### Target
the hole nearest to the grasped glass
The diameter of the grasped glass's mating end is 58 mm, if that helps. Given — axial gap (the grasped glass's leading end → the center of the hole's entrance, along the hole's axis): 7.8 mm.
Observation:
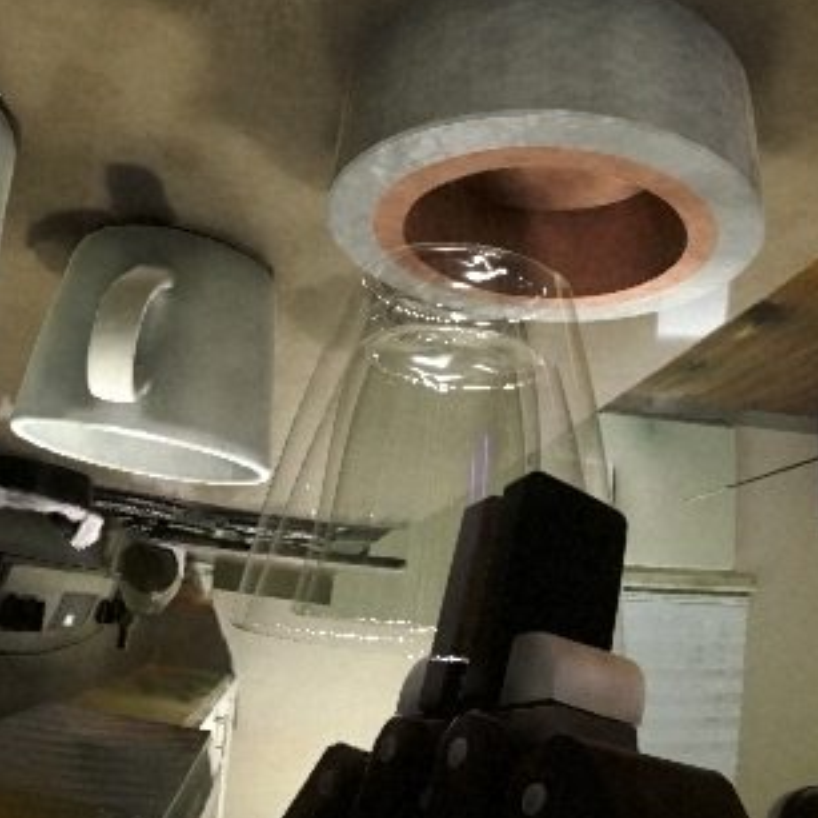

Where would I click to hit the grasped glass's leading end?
(462, 286)

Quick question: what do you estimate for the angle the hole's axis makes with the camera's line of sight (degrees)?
63 degrees

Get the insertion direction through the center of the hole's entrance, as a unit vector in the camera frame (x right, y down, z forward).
[0.10, -0.93, 0.35]

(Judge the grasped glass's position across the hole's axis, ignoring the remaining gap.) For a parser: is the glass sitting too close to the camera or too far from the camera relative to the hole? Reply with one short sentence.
It is too far from the camera.

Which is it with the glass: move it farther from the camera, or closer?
Move it closer to the camera, 7.8 mm.

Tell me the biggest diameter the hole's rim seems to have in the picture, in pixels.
285 px

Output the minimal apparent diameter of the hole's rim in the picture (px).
131 px

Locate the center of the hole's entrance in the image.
(544, 242)

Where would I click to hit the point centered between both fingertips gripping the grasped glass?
(546, 509)

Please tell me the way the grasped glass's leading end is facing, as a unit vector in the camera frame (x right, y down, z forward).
[0.09, -0.93, 0.35]

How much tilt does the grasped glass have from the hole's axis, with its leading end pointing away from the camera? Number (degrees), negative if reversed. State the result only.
0
